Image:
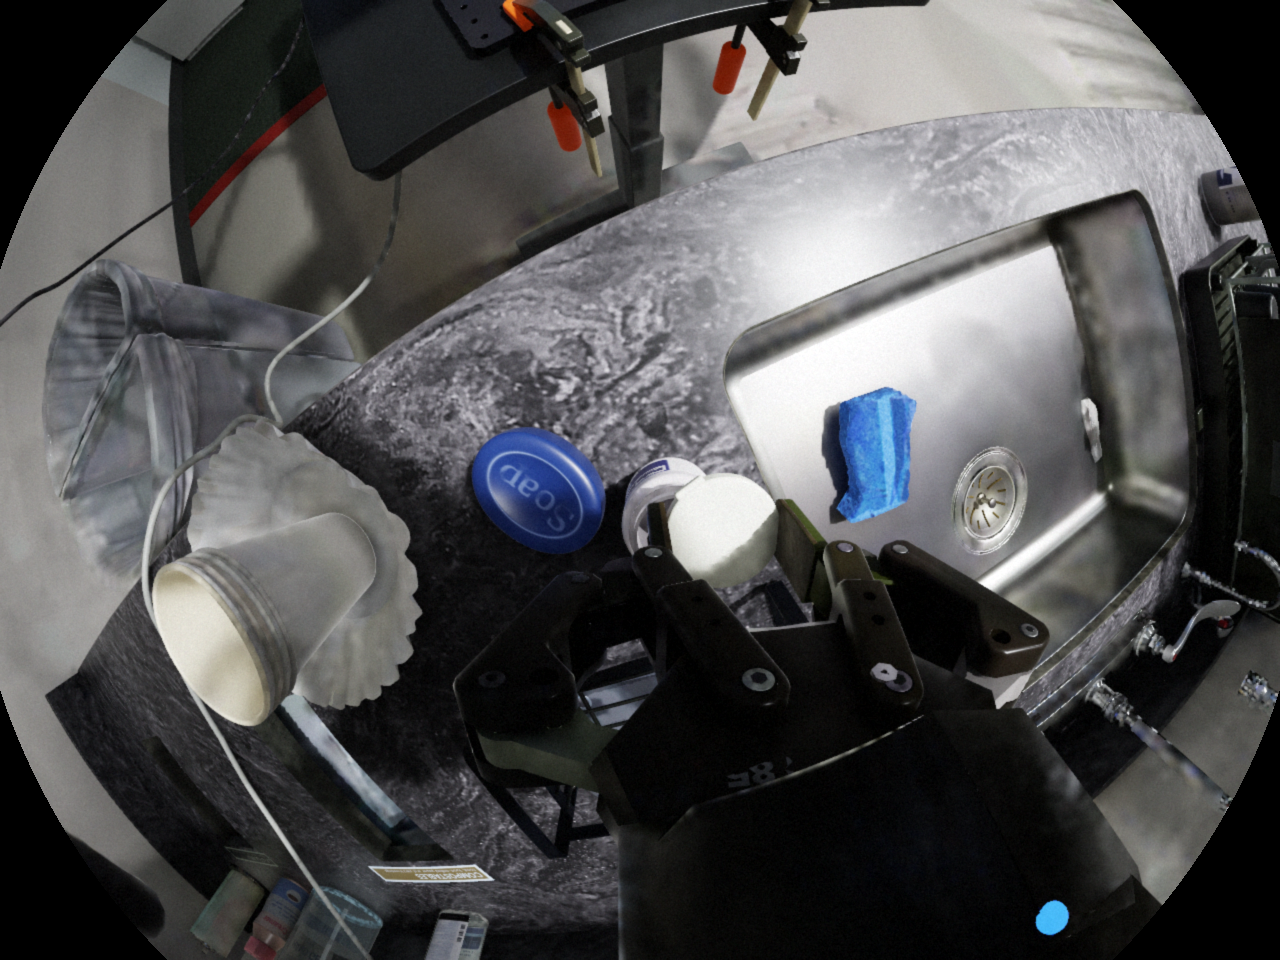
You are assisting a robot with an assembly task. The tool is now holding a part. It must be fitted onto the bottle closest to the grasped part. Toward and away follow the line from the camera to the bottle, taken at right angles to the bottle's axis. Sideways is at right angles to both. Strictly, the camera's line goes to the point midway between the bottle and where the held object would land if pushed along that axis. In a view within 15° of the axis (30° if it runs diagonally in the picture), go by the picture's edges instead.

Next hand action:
Tilt the part's back end 3° towards the camera, pivoting on its leading end. Shift the part 17.4 mm left and 4.3 mm away from the camera. Then push it straight on.
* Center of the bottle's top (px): (677, 537)
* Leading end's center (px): (720, 528)
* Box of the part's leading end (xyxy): [663, 472, 775, 579]
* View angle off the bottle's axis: 20°
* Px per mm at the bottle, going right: 2.4
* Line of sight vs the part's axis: 23°
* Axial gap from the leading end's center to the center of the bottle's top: 20.0 mm
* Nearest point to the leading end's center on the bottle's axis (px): (681, 554)
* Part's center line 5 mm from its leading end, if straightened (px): (722, 532)
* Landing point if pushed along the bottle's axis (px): (712, 513)
